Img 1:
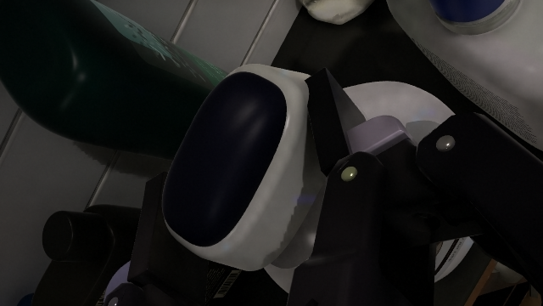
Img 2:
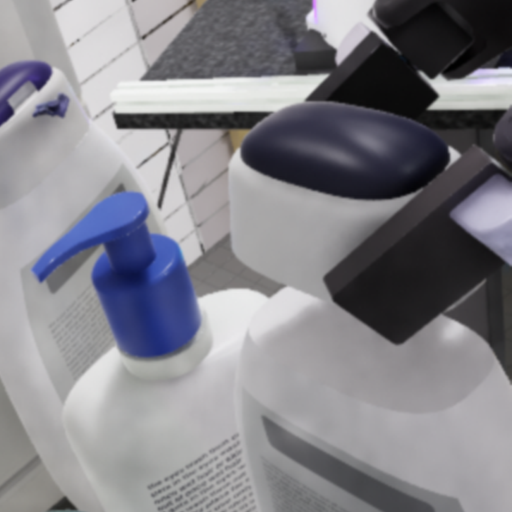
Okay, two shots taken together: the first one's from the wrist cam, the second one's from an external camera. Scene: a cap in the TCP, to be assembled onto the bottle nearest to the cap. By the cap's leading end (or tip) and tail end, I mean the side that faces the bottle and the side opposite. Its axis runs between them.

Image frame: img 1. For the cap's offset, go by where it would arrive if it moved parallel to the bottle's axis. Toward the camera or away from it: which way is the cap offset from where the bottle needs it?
Toward

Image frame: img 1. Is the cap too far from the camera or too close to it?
Too close to the camera, by 2.0 mm.

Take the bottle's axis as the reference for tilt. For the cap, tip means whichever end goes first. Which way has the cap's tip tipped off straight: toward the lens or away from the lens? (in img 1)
Away from the lens, by 2°.

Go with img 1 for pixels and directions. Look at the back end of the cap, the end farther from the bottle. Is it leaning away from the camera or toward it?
Toward it

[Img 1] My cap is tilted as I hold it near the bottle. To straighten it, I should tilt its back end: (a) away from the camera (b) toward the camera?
a
